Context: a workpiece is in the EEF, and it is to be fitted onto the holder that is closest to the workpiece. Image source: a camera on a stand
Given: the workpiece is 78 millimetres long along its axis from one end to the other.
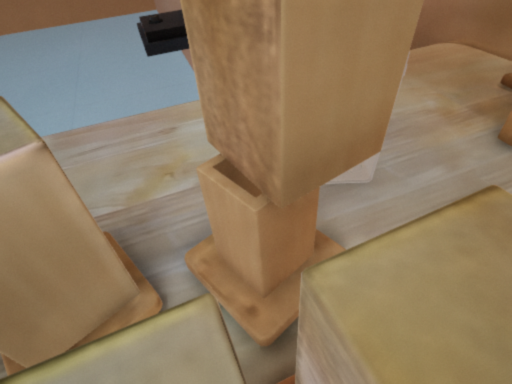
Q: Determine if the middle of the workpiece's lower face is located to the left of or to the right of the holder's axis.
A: right

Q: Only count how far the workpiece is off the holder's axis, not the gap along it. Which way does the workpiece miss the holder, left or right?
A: right

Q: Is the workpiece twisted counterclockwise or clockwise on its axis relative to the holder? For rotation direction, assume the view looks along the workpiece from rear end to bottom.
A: clockwise

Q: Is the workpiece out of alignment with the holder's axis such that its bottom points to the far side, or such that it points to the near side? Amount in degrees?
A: 1 degree to the far side

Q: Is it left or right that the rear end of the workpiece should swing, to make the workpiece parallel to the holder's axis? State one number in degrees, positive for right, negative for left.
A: -1

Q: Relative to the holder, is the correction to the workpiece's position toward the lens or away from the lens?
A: Toward the lens

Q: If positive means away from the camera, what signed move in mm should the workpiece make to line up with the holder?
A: -5.6 mm

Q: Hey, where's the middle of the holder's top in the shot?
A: [258, 164]

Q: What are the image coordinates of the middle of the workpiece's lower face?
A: [290, 145]

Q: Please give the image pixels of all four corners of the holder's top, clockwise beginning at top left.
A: [193, 167], [260, 129], [324, 162], [254, 212]

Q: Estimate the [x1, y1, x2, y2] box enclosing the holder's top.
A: [193, 129, 324, 212]

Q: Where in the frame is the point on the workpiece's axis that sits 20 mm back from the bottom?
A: [291, 91]

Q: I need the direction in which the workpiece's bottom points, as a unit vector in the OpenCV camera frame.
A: [0.06, 0.71, 0.70]

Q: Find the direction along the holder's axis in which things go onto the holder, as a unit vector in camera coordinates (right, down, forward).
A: [0.07, 0.73, 0.68]

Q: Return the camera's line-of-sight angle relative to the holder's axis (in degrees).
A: 52

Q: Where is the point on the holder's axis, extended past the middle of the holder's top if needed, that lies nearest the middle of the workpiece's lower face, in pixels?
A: [257, 157]

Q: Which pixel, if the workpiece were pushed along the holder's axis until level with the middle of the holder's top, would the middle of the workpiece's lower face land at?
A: [290, 153]
